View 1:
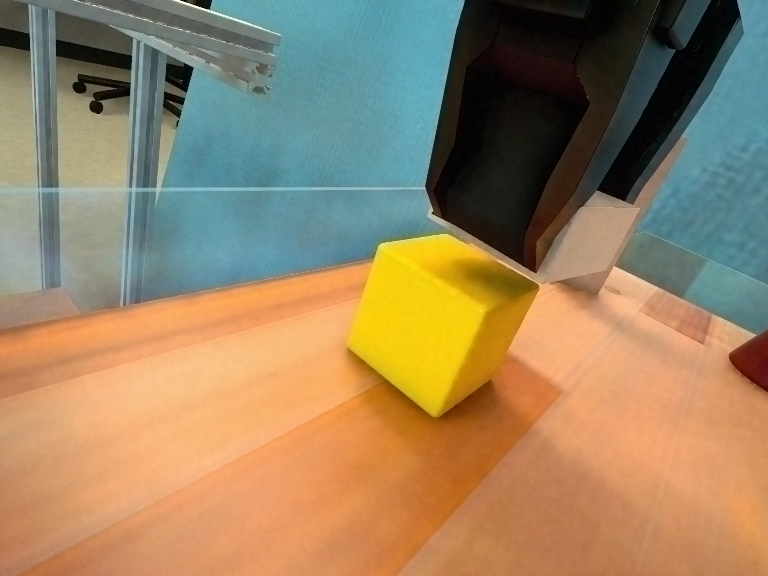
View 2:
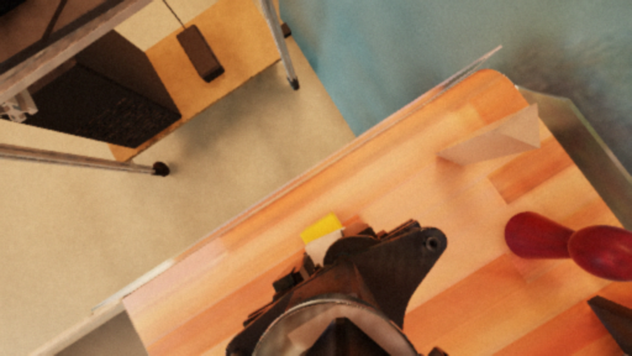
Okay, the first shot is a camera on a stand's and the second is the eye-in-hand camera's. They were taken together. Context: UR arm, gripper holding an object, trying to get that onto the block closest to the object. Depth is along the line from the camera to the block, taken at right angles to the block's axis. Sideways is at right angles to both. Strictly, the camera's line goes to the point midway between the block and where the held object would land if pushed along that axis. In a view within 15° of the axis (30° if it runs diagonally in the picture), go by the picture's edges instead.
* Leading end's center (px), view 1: (517, 244)
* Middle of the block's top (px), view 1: (463, 264)
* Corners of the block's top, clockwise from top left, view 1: (376, 241), (445, 231), (543, 285), (488, 311)
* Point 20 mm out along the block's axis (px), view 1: (498, 181)
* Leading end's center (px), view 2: (334, 254)
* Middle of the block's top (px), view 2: (326, 241)
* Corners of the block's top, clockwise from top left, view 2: (299, 234), (332, 213), (354, 247), (320, 269)
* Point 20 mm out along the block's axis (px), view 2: (325, 247)
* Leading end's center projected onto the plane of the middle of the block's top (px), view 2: (334, 250)
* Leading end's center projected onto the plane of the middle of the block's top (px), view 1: (499, 282)
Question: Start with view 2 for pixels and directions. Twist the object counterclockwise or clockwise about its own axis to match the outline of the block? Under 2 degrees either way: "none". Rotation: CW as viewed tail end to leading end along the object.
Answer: Counterclockwise
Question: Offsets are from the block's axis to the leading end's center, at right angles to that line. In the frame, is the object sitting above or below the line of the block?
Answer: Below
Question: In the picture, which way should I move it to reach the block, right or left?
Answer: left
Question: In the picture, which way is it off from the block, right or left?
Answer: right
